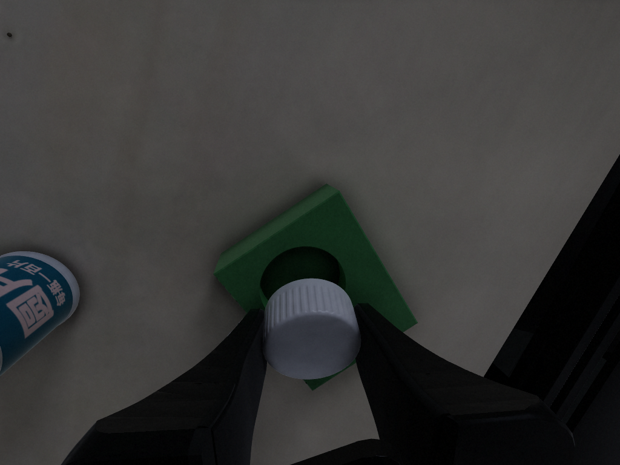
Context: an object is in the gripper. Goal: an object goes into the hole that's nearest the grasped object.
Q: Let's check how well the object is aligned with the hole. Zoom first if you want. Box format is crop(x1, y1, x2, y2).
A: crop(210, 210, 380, 380)
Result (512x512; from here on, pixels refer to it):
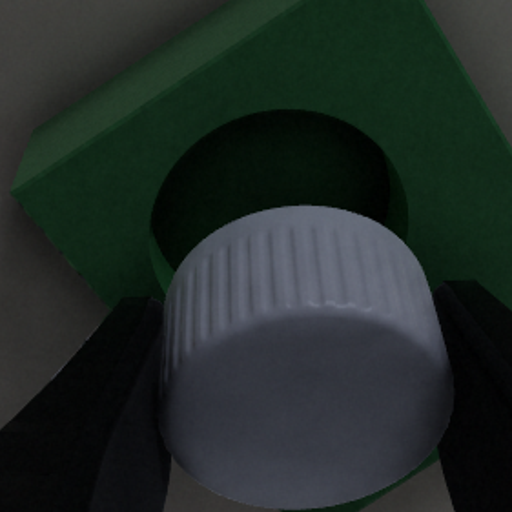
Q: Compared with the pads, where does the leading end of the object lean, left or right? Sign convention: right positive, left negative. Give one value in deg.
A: -2
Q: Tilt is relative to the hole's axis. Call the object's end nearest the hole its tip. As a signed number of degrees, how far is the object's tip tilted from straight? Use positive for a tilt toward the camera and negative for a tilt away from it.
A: +11°
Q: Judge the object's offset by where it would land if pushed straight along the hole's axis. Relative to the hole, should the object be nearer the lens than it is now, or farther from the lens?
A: Nearer
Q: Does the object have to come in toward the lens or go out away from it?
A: in
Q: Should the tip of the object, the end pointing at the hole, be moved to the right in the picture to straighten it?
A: No
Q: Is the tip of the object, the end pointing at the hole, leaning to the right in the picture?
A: Yes
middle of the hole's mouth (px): (281, 233)
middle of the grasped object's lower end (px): (297, 308)
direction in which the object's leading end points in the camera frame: [-0.08, -0.48, 0.87]
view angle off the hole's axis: 28°
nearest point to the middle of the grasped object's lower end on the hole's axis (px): (291, 266)
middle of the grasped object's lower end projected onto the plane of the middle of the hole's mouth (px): (286, 272)
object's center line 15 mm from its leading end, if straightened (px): (316, 375)
